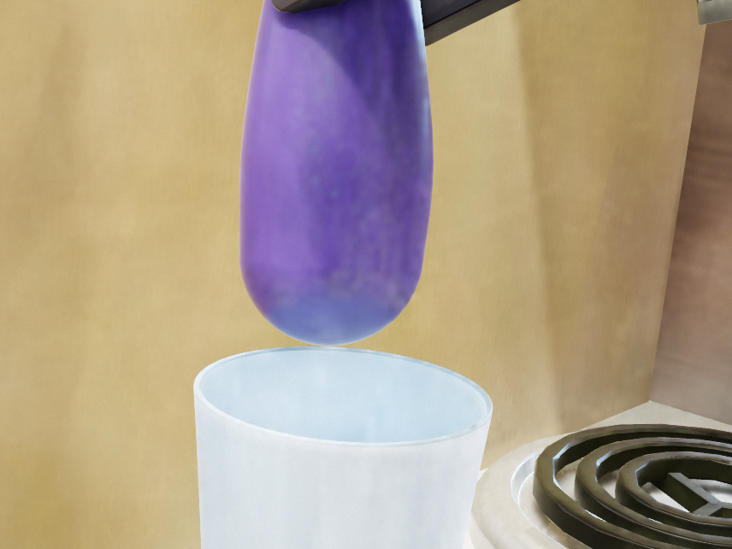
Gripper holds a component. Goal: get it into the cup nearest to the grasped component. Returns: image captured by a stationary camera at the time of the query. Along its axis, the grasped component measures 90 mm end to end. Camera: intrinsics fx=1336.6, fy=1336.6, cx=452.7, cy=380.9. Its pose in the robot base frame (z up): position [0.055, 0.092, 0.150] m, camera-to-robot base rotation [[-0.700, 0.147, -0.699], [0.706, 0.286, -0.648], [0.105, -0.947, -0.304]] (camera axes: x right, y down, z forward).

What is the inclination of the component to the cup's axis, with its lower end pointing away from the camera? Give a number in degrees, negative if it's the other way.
-11
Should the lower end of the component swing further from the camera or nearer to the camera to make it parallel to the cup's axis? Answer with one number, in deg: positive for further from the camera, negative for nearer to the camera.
11
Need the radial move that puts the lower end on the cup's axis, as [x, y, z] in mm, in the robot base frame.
[2.6, 8.3, 0.0]
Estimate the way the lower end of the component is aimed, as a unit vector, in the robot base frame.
[0.09, 0.18, -0.98]
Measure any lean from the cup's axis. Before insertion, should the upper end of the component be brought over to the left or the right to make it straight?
right
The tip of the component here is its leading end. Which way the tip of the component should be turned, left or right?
It should be turned to the left.
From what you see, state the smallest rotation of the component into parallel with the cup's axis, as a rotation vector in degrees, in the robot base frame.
[-10, 5, 0]
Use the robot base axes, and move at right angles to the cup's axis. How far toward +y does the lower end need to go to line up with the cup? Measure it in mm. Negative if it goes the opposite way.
8.3
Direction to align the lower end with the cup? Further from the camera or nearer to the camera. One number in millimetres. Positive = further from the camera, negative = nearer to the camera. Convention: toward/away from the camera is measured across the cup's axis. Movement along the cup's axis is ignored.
-7.9
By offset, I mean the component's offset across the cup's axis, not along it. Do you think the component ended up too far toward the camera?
No
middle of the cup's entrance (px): (345, 390)
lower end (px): (327, 345)
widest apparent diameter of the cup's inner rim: 286 px
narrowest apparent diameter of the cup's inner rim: 90 px
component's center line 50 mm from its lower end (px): (336, 39)
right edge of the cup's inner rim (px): (487, 402)
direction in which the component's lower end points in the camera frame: [-0.04, 0.99, 0.11]
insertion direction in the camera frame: [-0.11, 0.95, 0.30]
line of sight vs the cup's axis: 71°
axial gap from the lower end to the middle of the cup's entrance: 5.0 mm
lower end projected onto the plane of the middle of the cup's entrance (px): (324, 374)
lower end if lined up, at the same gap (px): (347, 361)
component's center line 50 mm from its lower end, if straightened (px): (351, 38)
